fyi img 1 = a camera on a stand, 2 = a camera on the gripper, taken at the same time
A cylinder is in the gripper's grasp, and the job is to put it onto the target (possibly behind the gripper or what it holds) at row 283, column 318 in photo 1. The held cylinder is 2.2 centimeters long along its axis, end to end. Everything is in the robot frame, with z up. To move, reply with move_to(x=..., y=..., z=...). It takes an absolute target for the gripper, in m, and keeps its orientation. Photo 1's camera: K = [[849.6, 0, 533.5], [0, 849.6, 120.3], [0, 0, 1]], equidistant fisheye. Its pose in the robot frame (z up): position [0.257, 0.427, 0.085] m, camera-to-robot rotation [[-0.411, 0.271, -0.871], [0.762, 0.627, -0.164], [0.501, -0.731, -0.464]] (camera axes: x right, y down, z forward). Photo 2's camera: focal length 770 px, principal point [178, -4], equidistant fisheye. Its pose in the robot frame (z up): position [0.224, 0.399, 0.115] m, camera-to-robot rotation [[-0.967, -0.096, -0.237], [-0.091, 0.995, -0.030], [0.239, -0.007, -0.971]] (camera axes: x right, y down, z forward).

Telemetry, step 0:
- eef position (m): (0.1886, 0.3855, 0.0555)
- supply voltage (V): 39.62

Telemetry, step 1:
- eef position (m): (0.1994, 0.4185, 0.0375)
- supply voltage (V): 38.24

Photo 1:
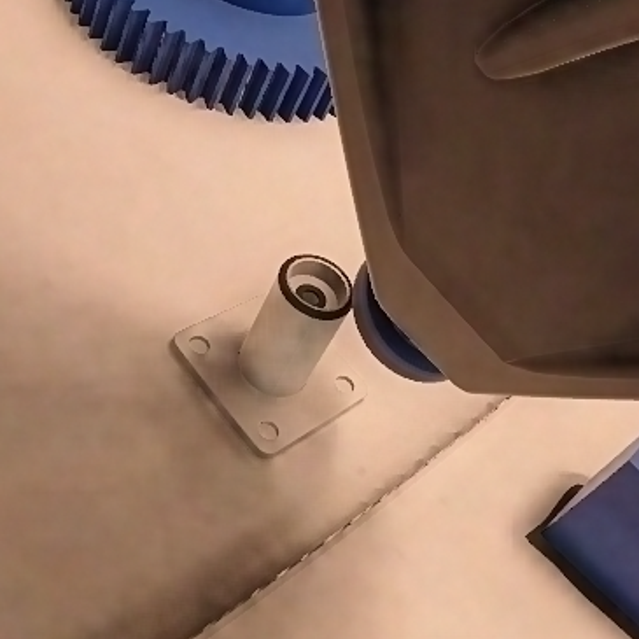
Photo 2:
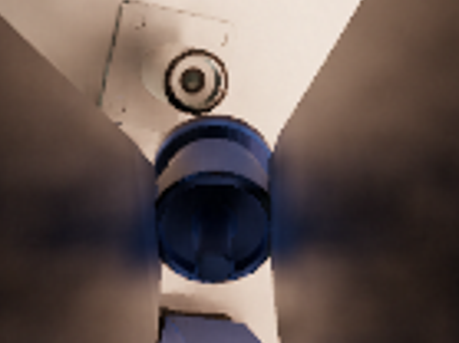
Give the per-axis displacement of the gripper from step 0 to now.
(0.0108, 0.0330, -0.0180)
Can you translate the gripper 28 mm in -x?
move_to(x=0.1714, y=0.4185, z=0.0375)
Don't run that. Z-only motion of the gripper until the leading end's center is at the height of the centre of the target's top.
move_to(x=0.1994, y=0.4185, z=0.0323)
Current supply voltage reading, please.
38.24 V
